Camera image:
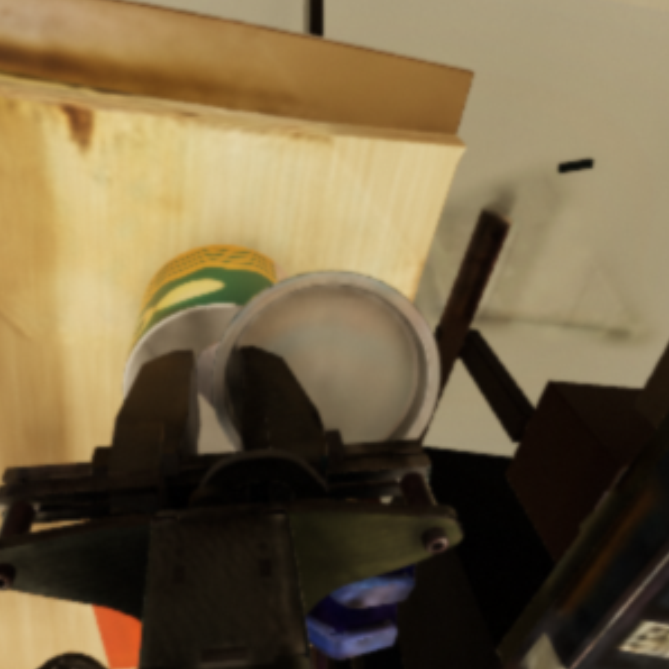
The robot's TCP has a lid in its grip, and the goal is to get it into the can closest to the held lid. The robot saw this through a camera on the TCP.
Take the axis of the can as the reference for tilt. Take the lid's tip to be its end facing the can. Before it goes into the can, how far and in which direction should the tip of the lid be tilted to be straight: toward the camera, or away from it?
13.3° toward the camera
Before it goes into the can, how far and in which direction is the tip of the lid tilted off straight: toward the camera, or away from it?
13.3° away from the camera
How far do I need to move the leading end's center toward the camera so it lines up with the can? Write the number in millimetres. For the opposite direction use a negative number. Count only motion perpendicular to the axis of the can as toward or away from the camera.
-9
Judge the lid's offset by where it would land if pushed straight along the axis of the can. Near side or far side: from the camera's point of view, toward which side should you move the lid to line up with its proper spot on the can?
Far side
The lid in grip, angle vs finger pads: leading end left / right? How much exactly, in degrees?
0.6 degrees right
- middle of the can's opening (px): [223, 394]
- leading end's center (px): [323, 377]
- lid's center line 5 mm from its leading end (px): [325, 382]
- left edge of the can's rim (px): [128, 406]
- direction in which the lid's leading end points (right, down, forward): [-0.07, -0.35, 0.93]
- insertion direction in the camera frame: [-0.07, -0.56, 0.83]
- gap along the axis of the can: 11 mm
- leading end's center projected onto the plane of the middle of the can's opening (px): [318, 359]
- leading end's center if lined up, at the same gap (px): [223, 413]
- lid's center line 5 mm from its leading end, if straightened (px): [325, 386]
